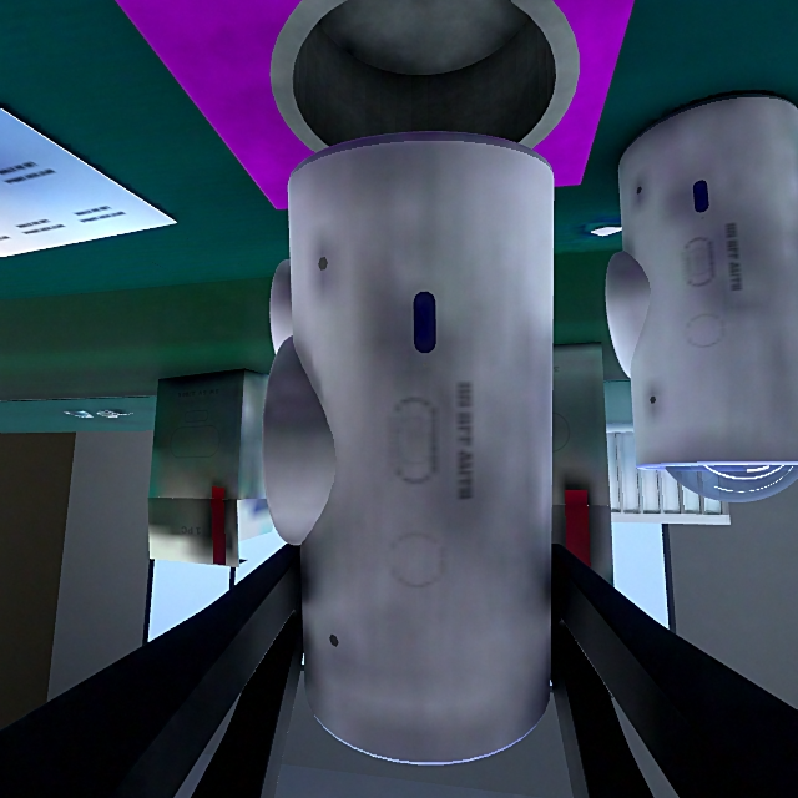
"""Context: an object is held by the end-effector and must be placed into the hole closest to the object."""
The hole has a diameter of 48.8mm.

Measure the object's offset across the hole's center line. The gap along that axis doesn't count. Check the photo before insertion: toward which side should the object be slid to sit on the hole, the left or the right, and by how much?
The right, 0.6 mm

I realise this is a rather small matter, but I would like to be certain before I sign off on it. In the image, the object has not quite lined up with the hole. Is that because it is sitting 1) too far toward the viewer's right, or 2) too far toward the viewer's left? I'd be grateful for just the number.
2

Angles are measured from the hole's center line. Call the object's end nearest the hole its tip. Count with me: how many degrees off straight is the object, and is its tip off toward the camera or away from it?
14 degrees, toward the camera.

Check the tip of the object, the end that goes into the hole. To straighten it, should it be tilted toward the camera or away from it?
Away from it
